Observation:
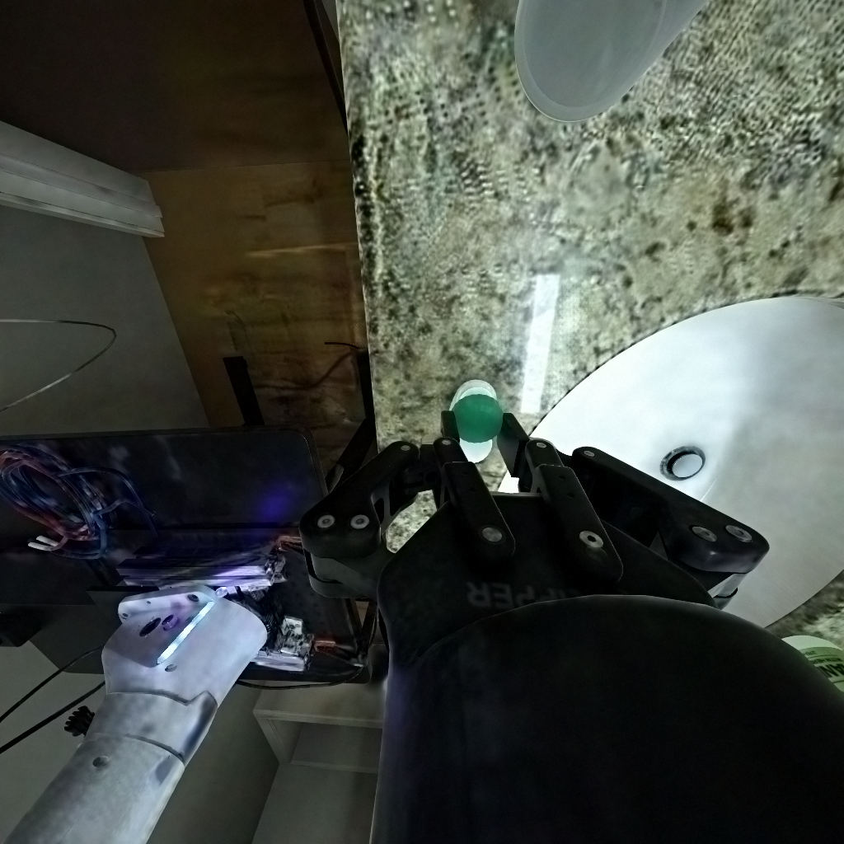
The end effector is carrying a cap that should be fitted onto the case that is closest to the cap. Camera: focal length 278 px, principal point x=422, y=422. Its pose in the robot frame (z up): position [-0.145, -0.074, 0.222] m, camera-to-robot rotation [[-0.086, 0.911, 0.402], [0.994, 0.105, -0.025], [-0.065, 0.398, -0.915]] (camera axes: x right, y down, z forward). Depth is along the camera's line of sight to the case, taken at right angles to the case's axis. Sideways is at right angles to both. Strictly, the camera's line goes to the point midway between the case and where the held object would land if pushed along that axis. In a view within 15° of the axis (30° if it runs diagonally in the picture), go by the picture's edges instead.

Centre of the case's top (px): x=476, y=404
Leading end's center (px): x=476, y=415
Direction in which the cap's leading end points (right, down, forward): [0.08, -0.60, 0.79]
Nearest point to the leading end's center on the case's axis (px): x=481, y=417
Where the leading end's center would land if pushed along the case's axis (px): x=472, y=402
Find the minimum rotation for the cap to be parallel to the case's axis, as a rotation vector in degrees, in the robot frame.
[0, -14, 0]
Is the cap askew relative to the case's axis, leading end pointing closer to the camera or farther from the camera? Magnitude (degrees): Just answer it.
Closer, 12.5°
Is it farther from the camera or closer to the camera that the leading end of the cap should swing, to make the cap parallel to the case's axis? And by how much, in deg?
Farther, 12.5°
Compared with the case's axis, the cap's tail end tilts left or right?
Left
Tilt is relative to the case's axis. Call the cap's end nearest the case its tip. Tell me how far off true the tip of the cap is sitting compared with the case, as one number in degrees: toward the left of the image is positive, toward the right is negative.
-5.8°
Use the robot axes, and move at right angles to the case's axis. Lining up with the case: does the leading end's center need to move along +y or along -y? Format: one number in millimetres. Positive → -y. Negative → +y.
-3.0
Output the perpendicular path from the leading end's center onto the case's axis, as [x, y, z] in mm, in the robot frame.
[0.6, 3.0, 0.0]
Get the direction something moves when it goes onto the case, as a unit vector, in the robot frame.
[0.00, 0.00, -1.00]
